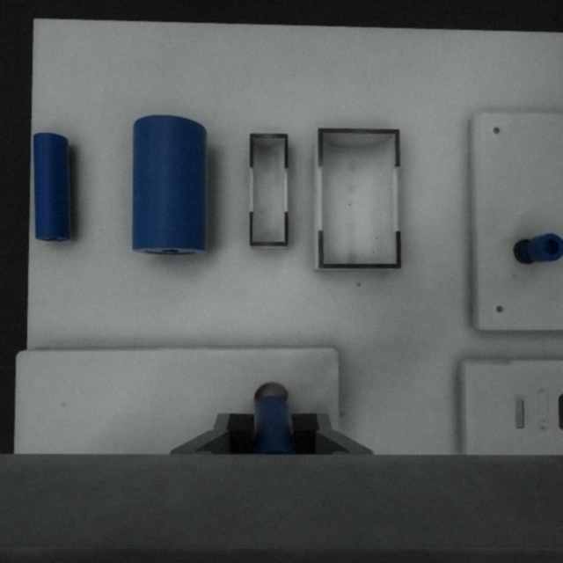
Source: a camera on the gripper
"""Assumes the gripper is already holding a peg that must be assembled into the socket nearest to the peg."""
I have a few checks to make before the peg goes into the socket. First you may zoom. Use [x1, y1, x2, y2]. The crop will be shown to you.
[180, 350, 310, 480]
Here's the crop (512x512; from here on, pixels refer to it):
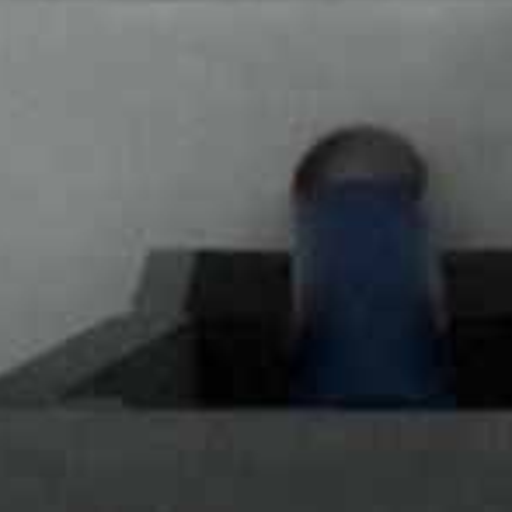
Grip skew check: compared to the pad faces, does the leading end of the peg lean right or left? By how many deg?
2° left
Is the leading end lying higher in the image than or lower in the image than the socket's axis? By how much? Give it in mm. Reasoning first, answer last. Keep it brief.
Leading end at (362,242), socket at (362,197)
Gap along the axis ≈ 1.9 mm
Pushed straight in, it lands at (361,238)
Its miss has a component of 41.0 px toward the bottom of the picture
Scale that way ≈ 8.41 px/mm
Offset = 41.0 / 8.41 = 4.9 mm
=> 4.9 mm lower
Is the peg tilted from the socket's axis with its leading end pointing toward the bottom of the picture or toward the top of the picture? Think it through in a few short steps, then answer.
Leading end at (362,242)
30 mm back along its center line: (368,370)
If it were straight, that would be at (368,325)
The difference has a component of 46.0 px toward the bottom of the picture
At about 10.04 px/mm, that's 46.0 / 10.04 = 4.6 mm
Its back end leans asin(4.6 / 30) = 9° that way, so its leading end points toward the top of the picture
=> Up
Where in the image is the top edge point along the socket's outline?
(362,126)
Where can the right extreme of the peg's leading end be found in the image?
(430,242)
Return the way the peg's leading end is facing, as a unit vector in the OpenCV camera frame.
[-0.04, -0.12, 0.99]
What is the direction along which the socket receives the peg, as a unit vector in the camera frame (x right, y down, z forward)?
[-0.04, 0.03, 1.00]
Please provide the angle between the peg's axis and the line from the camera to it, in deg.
24
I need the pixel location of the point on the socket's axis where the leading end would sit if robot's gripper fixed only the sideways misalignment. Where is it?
(363,201)
